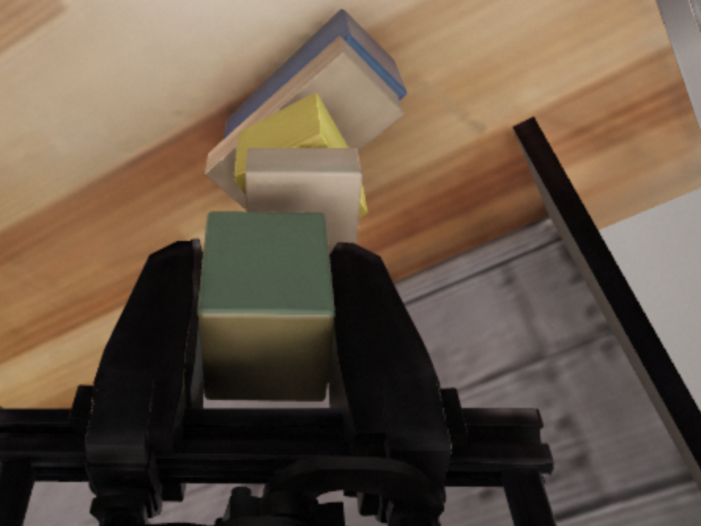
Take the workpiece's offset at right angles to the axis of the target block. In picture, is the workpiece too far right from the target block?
No
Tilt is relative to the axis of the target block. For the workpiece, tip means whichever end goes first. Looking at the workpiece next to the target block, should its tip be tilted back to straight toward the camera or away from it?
Its tip should be tilted back away from the camera.
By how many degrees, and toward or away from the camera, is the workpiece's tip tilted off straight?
9 degrees, toward the camera.
